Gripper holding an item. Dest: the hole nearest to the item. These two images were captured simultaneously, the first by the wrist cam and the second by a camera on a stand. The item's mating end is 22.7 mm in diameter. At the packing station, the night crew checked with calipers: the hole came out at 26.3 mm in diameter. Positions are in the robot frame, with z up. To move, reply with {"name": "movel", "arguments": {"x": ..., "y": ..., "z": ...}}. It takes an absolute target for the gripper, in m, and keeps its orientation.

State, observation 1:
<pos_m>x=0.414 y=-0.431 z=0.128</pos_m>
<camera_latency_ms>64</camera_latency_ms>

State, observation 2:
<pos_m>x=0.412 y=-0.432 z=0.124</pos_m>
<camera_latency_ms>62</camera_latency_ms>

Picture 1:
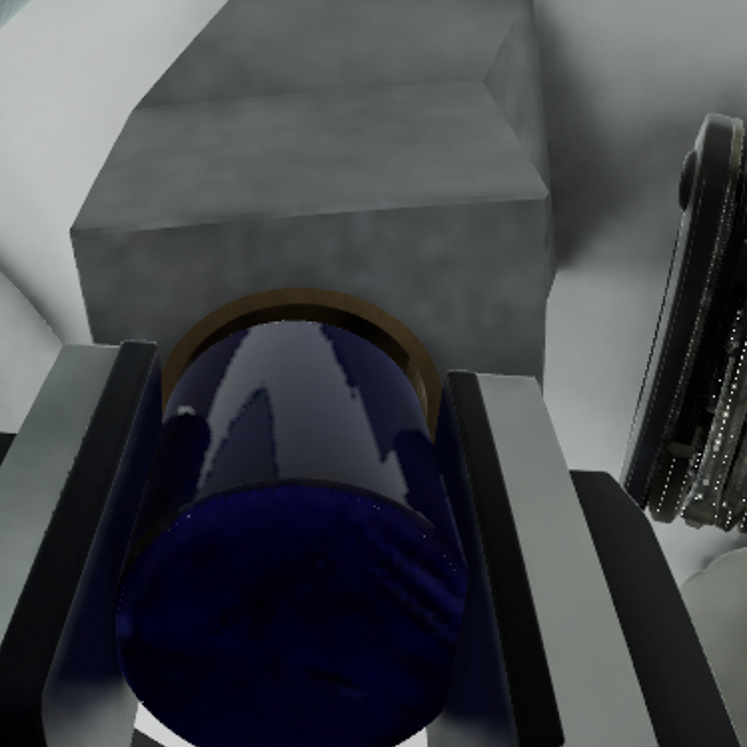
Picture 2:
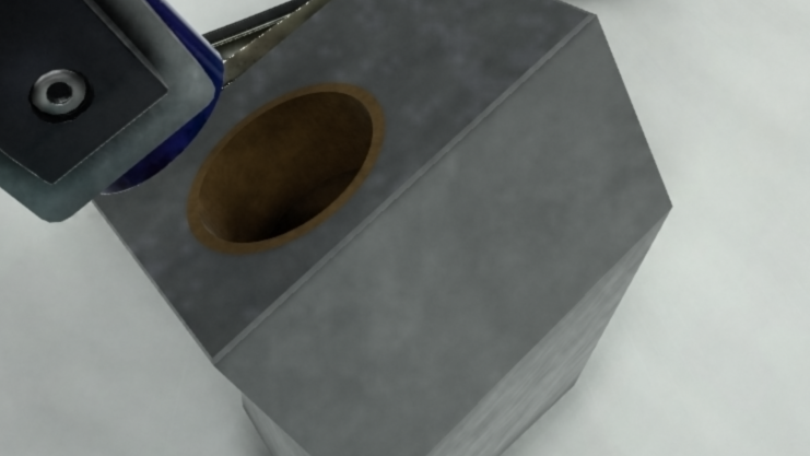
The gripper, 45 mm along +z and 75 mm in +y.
{"name": "movel", "arguments": {"x": 0.412, "y": -0.357, "z": 0.169}}
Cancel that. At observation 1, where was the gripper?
x=0.414 y=-0.431 z=0.128
